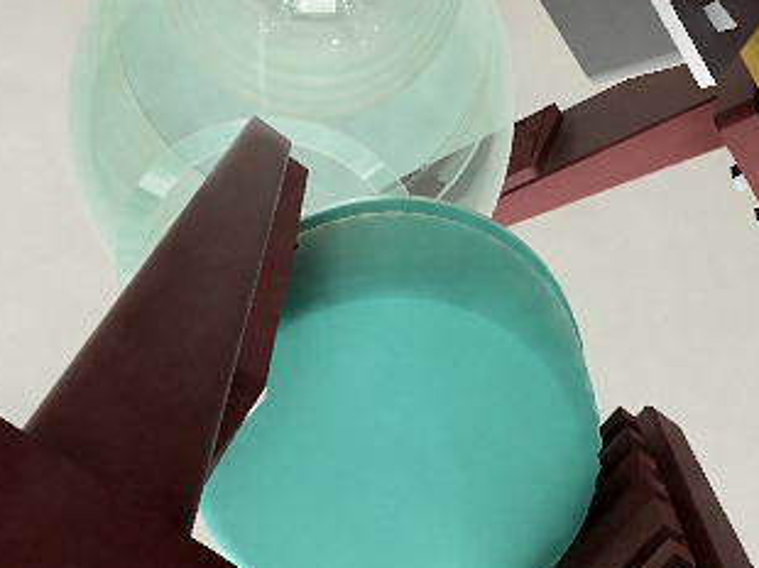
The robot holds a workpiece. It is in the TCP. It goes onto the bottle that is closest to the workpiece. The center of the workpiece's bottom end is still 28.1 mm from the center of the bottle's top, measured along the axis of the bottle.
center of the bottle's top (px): [272, 272]
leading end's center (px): [392, 377]
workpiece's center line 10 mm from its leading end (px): [393, 428]
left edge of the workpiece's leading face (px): [203, 366]
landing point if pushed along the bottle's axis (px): [386, 248]
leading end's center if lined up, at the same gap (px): [255, 405]
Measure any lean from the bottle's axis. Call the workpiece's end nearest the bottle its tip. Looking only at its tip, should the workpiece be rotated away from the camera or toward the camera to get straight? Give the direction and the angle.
Toward the camera, 5°
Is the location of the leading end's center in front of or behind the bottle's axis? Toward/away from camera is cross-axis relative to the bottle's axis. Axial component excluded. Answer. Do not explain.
in front
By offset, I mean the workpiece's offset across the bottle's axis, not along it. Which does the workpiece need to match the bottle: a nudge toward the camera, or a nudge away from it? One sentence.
It needs a nudge away from the camera.
